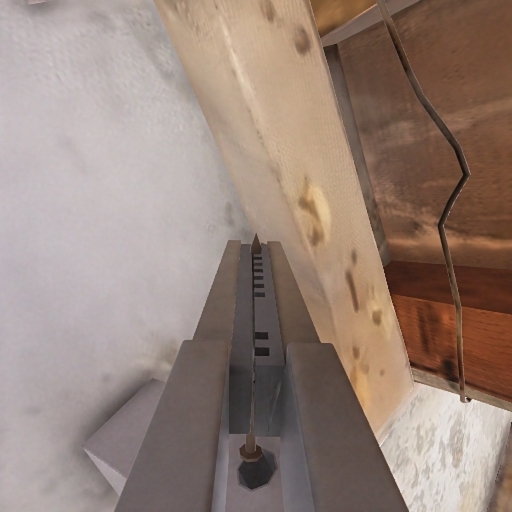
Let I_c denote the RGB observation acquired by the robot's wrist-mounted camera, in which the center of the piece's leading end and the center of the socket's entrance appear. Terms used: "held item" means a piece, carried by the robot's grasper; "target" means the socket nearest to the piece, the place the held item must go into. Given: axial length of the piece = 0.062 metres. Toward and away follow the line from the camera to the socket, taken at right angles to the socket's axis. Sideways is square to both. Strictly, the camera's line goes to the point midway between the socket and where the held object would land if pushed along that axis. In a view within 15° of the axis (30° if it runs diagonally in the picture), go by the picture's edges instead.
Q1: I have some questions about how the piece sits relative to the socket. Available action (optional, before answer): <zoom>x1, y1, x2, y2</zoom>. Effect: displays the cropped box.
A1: <zoom>140, 330, 320, 510</zoom>
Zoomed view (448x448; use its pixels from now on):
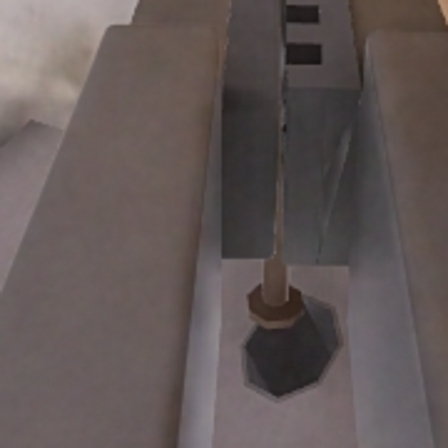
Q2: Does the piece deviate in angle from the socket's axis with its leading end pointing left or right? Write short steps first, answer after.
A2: Leading end at (275, 307)
20 mm back along its center line: (279, 143)
If it were straight, that would be at (206, 177)
The difference has a component of 81.0 px right
At about 9.68 px/mm, that's 81.0 / 9.68 = 8.4 mm
Its back end leans asin(8.4 / 20) = 25° that way, so its leading end points left
So: Left
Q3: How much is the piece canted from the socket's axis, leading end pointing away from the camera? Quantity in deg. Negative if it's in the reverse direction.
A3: -2
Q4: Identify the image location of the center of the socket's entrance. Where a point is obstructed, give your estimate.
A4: (290, 345)
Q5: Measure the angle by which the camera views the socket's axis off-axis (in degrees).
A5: 42 degrees
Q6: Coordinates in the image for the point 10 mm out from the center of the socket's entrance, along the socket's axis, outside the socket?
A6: (259, 285)
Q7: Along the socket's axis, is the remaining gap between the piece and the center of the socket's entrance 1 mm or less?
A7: No
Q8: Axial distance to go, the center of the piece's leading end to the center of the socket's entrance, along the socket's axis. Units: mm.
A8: 6.1 mm
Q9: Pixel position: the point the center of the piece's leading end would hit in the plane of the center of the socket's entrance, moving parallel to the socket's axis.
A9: (294, 344)
